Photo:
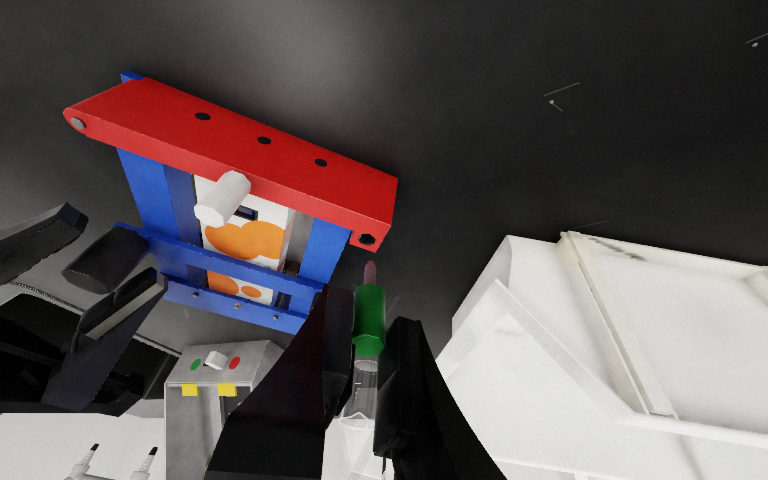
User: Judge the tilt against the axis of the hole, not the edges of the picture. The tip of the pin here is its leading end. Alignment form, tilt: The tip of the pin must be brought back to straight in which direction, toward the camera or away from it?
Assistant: The tip must be brought back 13° toward the camera.
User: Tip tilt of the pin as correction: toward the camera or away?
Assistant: As correction, the tip should be tilted 13° toward the camera.
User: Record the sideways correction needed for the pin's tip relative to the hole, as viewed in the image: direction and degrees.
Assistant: Right, 5°
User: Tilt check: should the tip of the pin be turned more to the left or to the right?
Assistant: right
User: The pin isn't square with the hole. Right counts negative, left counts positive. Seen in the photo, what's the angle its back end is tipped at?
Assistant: -5°
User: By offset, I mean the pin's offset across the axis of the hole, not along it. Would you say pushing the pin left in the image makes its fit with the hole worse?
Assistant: No
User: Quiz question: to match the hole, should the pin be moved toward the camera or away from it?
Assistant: Toward it
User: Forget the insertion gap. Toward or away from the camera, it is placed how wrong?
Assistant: Too far away from the camera
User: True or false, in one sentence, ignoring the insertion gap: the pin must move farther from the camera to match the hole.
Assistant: False, it must not move farther from the camera.
